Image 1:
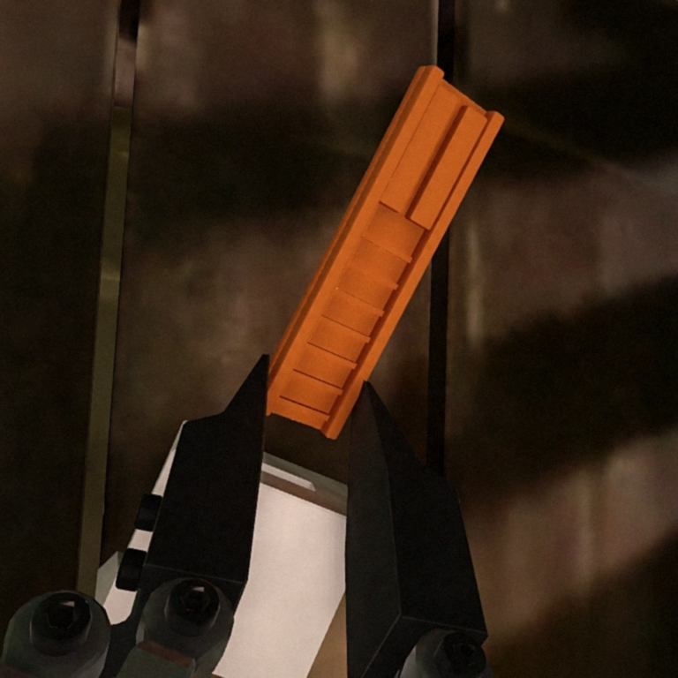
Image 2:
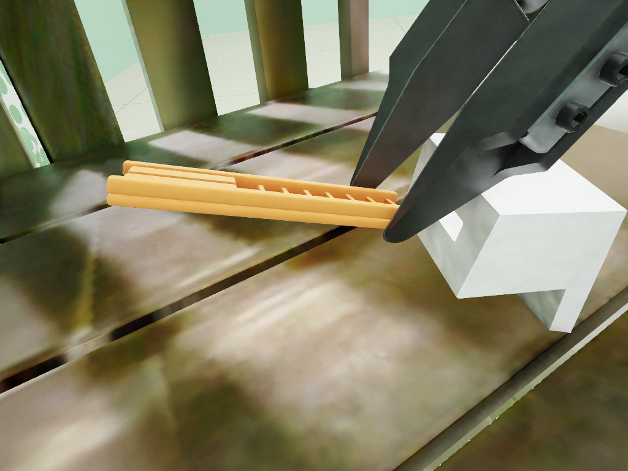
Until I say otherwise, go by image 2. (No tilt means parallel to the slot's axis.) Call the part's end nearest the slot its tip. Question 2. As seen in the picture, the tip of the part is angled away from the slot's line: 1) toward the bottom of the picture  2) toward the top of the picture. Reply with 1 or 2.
1
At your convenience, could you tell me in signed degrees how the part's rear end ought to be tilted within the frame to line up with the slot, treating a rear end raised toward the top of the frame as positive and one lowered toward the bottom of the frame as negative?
-7°
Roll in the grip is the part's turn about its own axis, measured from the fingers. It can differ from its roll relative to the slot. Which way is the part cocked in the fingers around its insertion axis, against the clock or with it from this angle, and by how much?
Against the clock, 17°
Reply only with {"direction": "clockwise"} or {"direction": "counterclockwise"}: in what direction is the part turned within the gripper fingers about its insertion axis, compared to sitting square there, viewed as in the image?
{"direction": "counterclockwise"}
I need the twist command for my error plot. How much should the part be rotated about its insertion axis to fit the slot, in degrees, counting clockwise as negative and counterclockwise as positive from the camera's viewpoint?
-19°
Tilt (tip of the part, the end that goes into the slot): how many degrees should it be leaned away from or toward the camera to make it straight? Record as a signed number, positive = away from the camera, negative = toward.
-2°
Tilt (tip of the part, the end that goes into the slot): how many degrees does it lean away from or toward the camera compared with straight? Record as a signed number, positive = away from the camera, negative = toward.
2°
